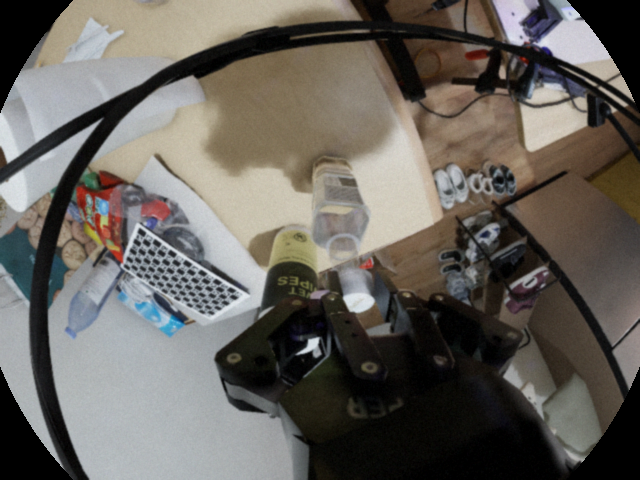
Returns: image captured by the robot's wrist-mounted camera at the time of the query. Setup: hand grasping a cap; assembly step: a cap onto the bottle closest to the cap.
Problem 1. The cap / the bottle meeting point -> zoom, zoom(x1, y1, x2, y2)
zoom(290, 230, 390, 330)
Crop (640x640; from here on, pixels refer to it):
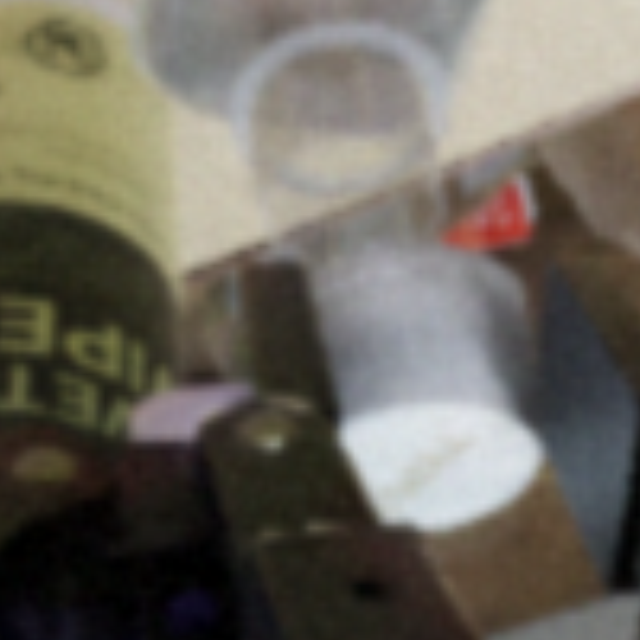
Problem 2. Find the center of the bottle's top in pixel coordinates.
(353, 206)
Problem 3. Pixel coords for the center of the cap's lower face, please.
(394, 323)
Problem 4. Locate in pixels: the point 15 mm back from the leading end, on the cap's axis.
(409, 427)
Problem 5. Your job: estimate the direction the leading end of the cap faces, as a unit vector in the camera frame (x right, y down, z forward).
[-0.04, -0.69, 0.72]
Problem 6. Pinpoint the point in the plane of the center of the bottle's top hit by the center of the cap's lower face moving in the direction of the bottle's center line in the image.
(373, 184)
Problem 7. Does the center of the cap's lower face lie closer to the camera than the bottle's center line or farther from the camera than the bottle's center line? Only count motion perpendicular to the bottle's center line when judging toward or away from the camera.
Closer
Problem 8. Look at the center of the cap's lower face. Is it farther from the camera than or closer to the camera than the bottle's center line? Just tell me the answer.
Closer
